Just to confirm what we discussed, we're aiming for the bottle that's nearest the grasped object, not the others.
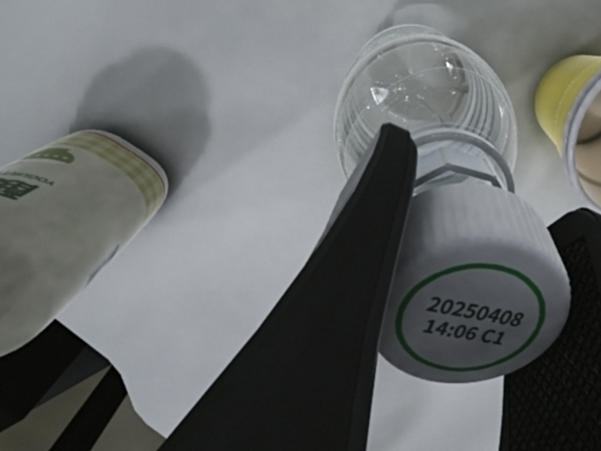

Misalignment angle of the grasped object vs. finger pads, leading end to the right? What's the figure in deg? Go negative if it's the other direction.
0
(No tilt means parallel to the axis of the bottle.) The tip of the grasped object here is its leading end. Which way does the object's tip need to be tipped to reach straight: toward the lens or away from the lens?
Away from the lens, by 8°.
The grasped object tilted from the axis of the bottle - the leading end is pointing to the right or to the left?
right
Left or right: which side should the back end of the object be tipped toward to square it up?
Right
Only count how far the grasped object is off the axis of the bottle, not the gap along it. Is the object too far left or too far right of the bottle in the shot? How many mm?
Left, 1 mm
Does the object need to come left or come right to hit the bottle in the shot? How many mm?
Right, 1 mm
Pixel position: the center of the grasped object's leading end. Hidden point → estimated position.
(460, 259)
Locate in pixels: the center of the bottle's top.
(453, 226)
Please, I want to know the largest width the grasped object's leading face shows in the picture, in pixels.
182
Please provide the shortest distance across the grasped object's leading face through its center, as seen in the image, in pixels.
141
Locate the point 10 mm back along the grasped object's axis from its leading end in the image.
(467, 301)
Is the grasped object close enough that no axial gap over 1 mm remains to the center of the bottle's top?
no
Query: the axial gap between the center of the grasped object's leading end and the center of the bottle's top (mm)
13
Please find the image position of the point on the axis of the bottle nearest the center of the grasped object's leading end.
(464, 260)
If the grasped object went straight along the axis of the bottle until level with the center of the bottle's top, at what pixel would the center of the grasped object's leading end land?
(450, 225)
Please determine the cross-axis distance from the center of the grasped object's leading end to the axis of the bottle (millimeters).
1
